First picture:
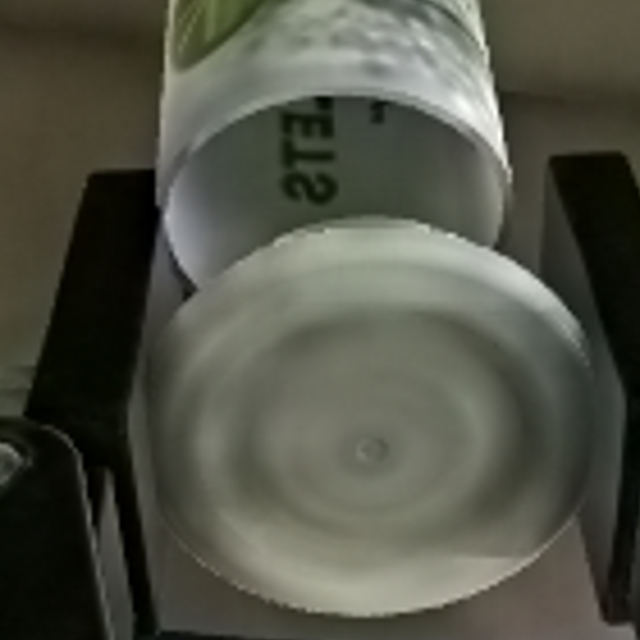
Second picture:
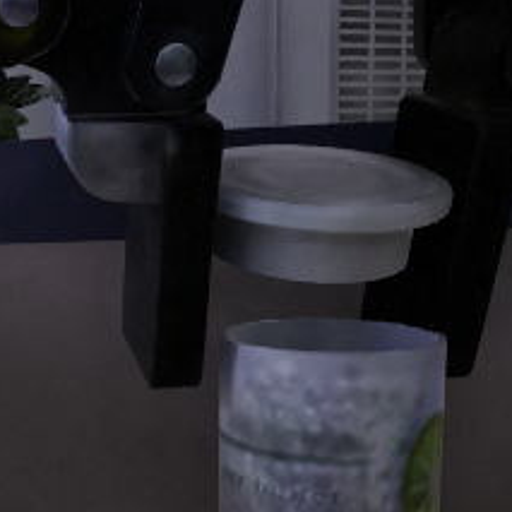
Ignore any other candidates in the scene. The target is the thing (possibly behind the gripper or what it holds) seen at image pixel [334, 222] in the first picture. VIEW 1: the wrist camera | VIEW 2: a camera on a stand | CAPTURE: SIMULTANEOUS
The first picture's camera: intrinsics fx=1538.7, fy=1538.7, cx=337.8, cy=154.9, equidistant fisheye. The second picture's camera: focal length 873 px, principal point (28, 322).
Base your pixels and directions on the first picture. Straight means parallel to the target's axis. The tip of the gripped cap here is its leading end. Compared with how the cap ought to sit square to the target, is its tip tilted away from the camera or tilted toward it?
Away from the camera
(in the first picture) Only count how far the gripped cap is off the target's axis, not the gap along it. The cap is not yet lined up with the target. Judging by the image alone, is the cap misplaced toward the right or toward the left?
Toward the right
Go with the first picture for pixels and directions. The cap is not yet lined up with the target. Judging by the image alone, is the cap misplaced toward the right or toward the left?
Toward the right
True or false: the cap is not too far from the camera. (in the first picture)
False
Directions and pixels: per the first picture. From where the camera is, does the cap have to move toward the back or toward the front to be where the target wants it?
front
